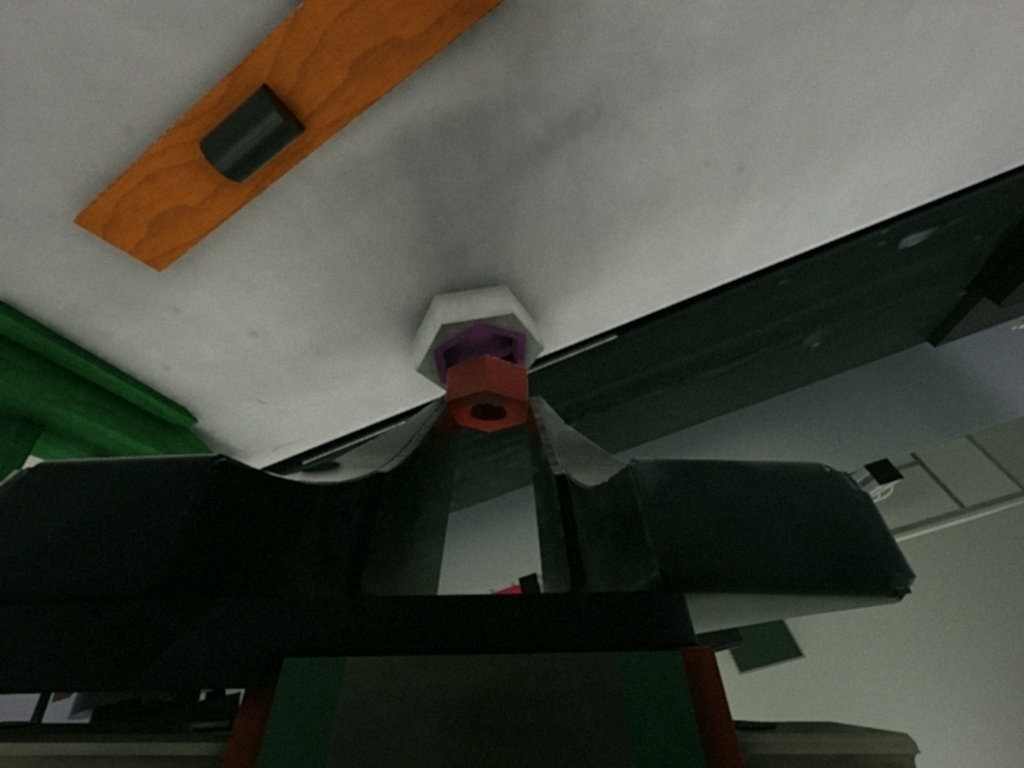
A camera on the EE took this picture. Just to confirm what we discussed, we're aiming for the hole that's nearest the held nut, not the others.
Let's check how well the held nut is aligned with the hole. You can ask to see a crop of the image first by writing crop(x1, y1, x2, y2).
crop(400, 290, 560, 450)
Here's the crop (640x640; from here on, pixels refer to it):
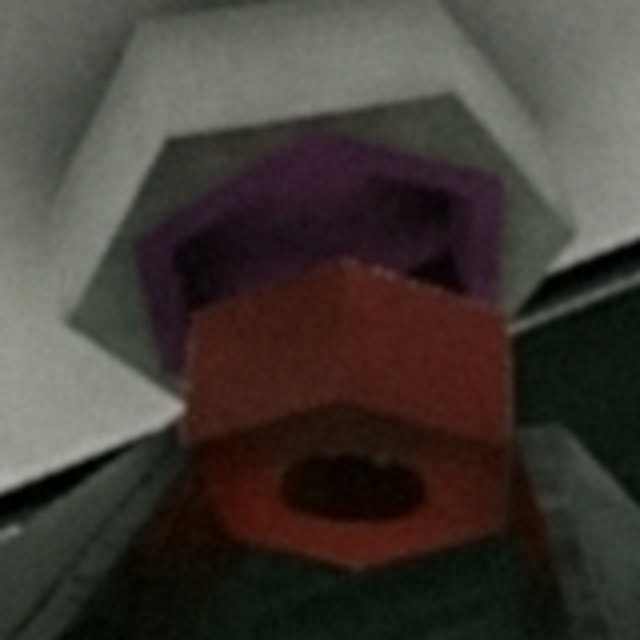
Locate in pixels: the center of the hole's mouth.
[327, 279]
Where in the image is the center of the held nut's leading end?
[355, 358]
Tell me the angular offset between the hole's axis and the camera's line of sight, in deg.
50°
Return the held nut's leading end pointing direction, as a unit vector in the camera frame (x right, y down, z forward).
[0.00, -0.85, 0.52]
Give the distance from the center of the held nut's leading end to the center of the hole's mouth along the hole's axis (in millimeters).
10.6 mm
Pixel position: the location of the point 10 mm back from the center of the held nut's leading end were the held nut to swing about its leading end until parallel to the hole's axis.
[376, 445]
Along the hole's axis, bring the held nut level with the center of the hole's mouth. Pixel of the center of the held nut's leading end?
[334, 274]
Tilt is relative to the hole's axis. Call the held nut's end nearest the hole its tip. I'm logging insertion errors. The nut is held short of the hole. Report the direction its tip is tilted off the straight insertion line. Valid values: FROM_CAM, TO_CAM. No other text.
TO_CAM
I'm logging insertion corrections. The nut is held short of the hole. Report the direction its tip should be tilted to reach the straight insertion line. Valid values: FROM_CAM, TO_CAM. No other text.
FROM_CAM
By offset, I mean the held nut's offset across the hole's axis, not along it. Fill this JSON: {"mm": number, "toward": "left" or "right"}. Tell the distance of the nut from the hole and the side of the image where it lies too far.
{"mm": 0.8, "toward": "right"}
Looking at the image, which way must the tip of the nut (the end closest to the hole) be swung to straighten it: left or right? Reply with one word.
left
